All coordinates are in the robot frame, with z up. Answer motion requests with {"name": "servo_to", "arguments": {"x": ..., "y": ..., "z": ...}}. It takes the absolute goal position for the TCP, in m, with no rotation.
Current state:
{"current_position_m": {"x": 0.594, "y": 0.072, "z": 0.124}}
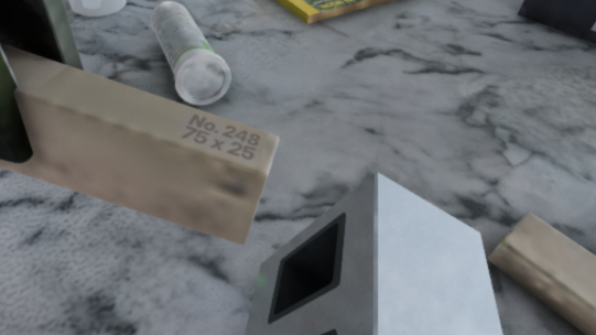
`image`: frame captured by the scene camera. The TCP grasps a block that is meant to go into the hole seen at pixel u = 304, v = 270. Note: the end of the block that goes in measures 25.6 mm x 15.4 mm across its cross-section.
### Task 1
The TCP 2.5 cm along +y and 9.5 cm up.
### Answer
{"name": "servo_to", "arguments": {"x": 0.594, "y": 0.097, "z": 0.219}}
